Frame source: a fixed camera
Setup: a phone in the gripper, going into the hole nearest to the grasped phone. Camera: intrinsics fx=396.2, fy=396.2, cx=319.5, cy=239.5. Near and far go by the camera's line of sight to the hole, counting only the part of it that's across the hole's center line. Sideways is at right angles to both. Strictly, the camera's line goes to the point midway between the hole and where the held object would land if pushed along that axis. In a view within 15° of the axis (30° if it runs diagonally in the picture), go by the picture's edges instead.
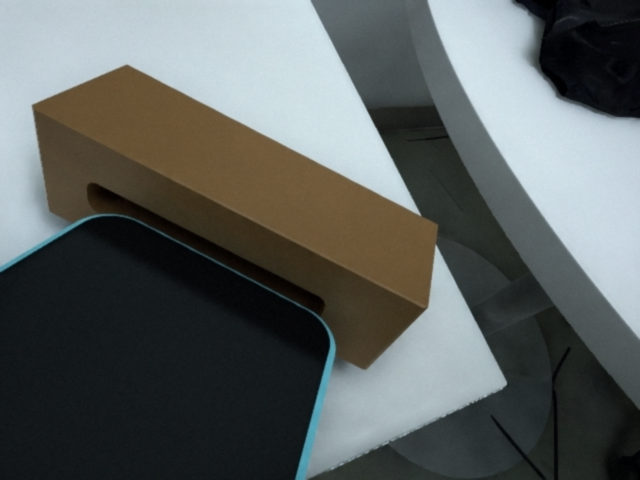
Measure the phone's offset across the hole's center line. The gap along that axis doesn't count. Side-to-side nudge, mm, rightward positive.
-6.9 mm

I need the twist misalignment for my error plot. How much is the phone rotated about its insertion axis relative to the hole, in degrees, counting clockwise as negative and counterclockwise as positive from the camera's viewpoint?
-2°

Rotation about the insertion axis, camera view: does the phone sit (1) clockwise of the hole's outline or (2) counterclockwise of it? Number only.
1

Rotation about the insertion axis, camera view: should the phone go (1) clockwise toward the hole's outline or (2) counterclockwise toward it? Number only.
2

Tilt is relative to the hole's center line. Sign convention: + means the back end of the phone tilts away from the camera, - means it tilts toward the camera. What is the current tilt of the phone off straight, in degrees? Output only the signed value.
-12

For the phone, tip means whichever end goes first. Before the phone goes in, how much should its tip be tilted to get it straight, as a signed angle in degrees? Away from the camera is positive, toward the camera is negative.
-12°
